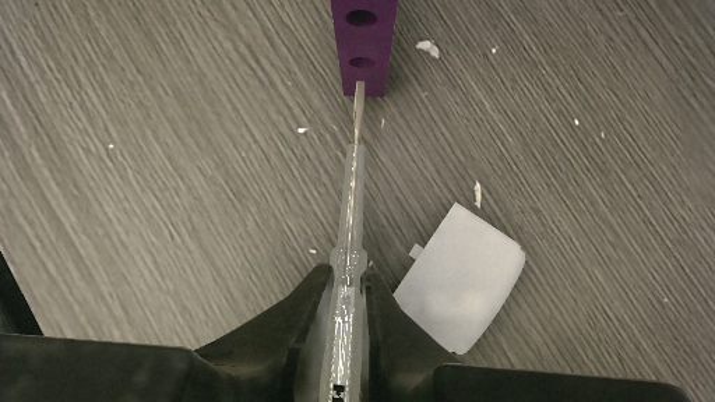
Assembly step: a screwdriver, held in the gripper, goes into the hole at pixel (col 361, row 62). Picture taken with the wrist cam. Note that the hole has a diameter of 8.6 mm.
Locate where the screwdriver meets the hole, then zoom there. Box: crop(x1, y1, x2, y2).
crop(280, 40, 420, 180)
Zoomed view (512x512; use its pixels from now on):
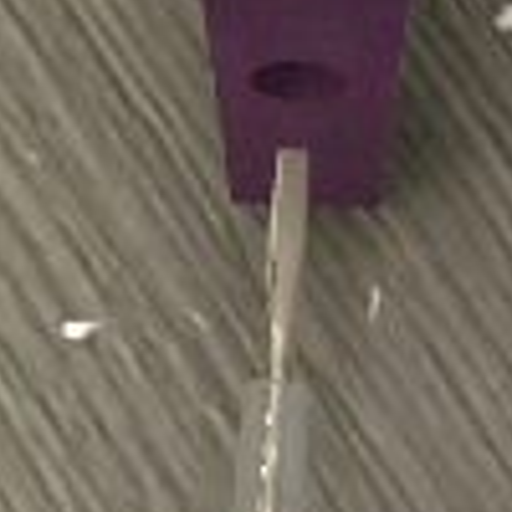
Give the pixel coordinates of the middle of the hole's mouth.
x=297, y=81
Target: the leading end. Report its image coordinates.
x=294, y=151
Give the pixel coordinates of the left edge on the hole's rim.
x=250, y=79
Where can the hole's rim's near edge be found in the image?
x=298, y=61
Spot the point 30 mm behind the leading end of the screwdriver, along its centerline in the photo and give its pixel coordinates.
x=273, y=457
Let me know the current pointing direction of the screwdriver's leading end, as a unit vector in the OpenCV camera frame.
[0.07, -1.00, 0.07]
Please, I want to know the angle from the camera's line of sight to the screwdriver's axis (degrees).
70°
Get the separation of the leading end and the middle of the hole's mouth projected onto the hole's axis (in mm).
2.7 mm
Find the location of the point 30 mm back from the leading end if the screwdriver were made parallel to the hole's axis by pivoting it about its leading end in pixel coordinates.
x=280, y=456
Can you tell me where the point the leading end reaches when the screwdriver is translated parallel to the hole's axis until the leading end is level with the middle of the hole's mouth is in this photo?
x=295, y=124
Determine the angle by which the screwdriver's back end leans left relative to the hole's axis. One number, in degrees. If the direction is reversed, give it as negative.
1
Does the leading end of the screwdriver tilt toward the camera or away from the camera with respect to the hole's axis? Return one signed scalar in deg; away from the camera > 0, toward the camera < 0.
-1
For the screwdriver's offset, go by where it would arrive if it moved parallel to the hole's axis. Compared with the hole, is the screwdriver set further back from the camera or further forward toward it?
Further back
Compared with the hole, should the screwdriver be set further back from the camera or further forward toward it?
Further forward
